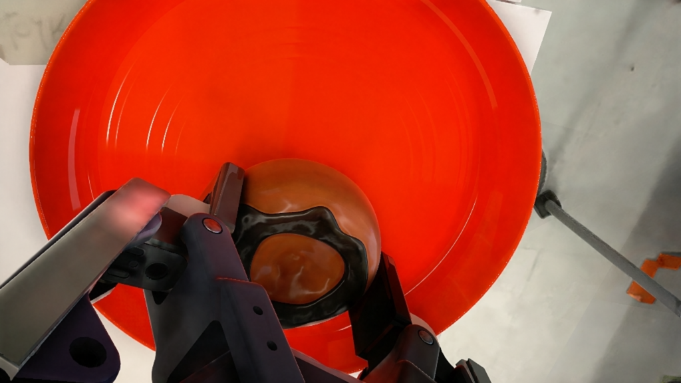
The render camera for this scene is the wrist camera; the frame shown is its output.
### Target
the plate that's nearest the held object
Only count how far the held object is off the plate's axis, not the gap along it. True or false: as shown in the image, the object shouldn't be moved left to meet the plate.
True
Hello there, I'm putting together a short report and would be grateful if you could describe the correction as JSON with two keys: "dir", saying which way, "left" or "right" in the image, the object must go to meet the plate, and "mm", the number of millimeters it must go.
{"dir": "right", "mm": 3.5}
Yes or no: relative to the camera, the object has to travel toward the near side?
Yes
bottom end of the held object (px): (292, 233)
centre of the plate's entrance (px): (297, 195)
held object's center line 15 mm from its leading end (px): (294, 256)
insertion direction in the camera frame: [-0.13, -0.44, 0.89]
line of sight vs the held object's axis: 31 degrees
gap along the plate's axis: 7.3 mm
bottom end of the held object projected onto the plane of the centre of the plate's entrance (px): (291, 223)
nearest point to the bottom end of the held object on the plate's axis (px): (299, 205)
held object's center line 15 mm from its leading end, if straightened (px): (294, 255)
